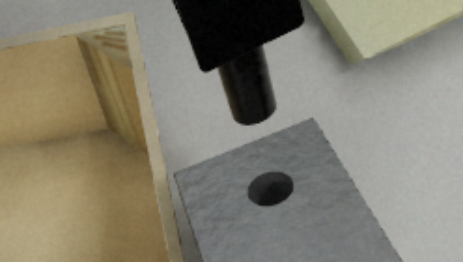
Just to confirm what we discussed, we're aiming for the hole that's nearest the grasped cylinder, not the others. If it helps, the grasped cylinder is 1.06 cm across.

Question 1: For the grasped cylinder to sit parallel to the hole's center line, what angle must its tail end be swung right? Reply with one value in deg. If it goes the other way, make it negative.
2
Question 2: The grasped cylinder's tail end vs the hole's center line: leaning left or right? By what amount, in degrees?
Left, 2°
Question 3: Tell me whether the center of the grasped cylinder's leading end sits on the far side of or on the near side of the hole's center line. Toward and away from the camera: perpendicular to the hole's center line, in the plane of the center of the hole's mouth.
Far side
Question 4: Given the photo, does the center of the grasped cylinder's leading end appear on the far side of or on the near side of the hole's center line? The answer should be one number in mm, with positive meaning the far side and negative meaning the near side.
9.9
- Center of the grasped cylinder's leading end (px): (254, 109)
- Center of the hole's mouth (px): (270, 188)
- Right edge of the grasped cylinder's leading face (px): (277, 102)
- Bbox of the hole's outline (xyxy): [247, 171, 293, 206]
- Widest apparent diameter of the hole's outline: 47 px
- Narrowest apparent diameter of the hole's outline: 33 px
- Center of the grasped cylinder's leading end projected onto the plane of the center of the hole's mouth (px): (266, 160)
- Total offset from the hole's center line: 9.9 mm
